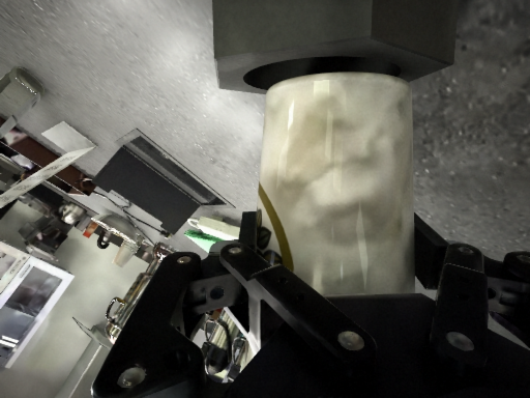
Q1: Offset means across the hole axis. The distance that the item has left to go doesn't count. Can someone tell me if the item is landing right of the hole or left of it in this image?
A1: It's landing right of it.
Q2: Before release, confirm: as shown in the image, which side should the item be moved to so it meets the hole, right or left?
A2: Left
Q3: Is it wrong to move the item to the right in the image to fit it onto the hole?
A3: Yes
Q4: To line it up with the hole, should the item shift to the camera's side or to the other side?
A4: the other side
